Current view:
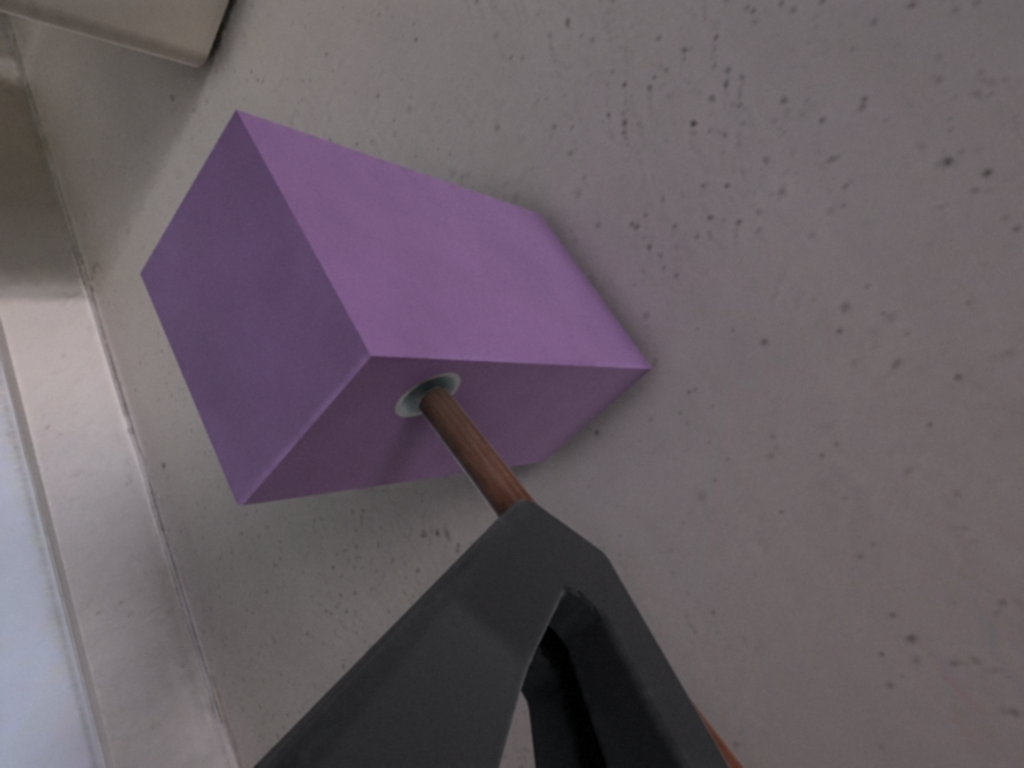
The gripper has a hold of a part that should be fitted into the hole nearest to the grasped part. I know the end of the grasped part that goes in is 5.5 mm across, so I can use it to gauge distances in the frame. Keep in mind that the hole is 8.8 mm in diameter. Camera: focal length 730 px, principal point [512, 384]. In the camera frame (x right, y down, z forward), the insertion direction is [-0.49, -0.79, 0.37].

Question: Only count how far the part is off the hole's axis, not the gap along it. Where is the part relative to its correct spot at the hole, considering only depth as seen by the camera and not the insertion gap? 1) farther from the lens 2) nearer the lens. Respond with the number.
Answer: 2

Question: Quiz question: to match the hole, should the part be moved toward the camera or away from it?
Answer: Away from it

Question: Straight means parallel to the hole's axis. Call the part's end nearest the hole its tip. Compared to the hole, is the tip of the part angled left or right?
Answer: Left.

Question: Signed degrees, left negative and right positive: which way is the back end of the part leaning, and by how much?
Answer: +7°
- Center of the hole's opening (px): [428, 395]
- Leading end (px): [430, 395]
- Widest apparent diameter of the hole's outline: 62 px
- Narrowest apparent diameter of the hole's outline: 25 px
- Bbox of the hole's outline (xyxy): [400, 376, 456, 413]
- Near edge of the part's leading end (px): [426, 389]
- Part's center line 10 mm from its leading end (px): [471, 450]
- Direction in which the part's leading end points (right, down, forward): [-0.60, -0.74, 0.32]
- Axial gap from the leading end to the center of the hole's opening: 1 mm
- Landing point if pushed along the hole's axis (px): [428, 392]
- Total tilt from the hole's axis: 7°
